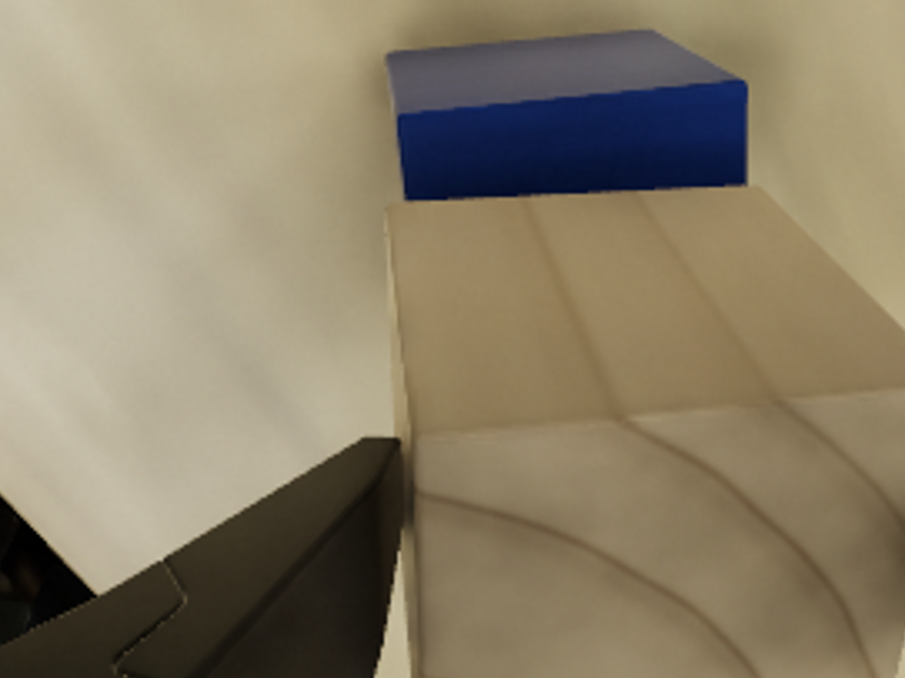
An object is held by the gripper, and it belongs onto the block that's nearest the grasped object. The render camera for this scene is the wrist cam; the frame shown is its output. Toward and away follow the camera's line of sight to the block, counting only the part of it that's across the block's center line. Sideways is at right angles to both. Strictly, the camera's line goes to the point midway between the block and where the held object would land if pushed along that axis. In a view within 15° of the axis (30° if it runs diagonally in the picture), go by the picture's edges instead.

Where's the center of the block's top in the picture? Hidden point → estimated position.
x=587, y=264

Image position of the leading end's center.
x=573, y=356

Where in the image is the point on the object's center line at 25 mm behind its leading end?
x=618, y=466

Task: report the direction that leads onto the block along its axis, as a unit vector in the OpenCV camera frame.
[-0.21, -0.32, 0.92]

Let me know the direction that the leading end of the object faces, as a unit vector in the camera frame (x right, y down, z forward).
[-0.22, -0.40, 0.89]

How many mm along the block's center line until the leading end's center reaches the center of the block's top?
10.5 mm

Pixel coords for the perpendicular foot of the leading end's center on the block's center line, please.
x=603, y=292

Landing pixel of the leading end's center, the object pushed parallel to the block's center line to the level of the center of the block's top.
x=559, y=325

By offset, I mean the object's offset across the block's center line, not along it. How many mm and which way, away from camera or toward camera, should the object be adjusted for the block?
6.9 mm toward the camera.

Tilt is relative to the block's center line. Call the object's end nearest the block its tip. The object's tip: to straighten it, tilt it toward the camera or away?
Away, by 5°.

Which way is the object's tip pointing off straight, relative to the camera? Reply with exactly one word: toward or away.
toward

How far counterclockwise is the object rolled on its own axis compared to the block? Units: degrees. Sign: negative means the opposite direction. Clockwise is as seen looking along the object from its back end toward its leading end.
-4

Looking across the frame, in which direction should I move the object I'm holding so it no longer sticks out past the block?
To the right.

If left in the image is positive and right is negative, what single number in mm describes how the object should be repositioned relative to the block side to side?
-7.9 mm

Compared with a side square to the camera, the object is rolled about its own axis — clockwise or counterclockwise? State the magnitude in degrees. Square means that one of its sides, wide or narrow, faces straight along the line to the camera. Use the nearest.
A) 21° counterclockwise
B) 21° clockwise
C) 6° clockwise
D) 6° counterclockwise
B
